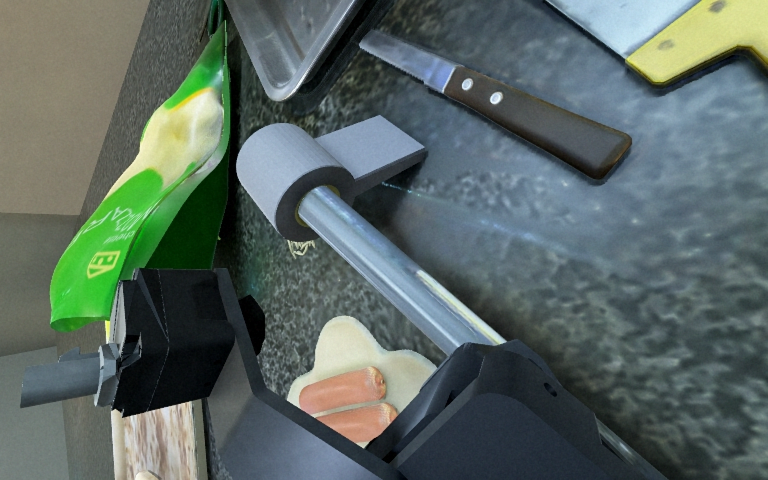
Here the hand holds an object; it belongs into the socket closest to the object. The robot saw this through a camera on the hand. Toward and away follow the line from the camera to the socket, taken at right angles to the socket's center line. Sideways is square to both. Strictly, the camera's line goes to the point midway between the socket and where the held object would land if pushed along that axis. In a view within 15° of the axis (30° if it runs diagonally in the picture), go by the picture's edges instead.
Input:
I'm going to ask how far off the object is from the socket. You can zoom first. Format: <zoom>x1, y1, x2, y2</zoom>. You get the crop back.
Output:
<zoom>230, 150, 420, 340</zoom>
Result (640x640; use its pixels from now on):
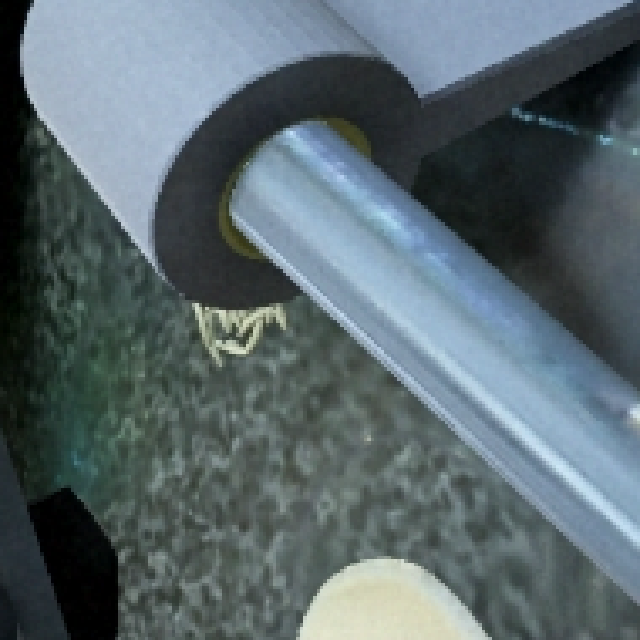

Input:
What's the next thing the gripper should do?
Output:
Swing the object's tail end 5° left and 10° towards the camera, pivoting on its leading end. Move the object 9 mm away from the camera. Then guide it straight in.
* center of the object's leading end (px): x=284, y=177
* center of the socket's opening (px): x=298, y=190
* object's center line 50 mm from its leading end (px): x=493, y=364
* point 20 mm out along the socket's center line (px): x=359, y=258
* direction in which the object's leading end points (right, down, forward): [-0.72, -0.62, 0.30]
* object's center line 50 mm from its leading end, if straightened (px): x=458, y=368
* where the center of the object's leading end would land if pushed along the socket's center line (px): x=274, y=166
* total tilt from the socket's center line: 11°
